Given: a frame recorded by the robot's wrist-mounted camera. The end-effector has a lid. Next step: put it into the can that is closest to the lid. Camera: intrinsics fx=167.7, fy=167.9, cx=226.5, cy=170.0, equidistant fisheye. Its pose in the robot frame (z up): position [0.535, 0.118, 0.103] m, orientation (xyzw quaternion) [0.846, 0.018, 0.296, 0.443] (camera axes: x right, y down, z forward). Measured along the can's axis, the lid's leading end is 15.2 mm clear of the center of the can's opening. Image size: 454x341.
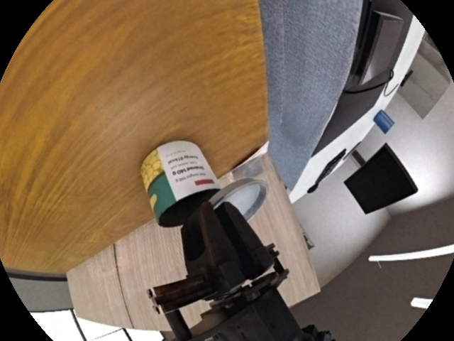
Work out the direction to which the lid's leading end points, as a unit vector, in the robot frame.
[-0.02, -0.23, -0.97]
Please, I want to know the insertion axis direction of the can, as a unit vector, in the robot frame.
[0.00, 0.00, -1.00]
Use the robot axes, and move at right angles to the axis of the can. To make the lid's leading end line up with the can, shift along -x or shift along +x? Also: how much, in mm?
23.6 mm -x
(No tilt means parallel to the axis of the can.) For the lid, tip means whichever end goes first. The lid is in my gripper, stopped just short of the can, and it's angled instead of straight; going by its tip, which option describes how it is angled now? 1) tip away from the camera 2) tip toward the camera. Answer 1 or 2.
1
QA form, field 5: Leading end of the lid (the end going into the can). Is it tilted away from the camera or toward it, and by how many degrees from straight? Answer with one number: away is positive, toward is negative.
12°
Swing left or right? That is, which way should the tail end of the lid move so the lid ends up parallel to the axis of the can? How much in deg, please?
6 deg left
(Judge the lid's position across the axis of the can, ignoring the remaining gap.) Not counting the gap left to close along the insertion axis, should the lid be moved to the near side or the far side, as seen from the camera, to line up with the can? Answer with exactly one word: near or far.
far
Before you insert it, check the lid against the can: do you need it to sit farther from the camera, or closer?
Farther
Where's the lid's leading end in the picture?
[230, 206]
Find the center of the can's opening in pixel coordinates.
[192, 210]
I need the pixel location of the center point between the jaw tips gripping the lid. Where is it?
[206, 212]
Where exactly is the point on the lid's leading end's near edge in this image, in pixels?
[223, 187]
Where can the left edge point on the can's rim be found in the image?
[161, 225]
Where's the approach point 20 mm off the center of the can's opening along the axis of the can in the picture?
[202, 230]
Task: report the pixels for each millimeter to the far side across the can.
0.4
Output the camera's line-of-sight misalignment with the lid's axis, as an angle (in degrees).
65
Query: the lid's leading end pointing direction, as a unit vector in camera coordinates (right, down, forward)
[-0.56, -0.59, 0.58]
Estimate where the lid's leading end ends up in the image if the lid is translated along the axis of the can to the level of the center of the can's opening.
[221, 191]
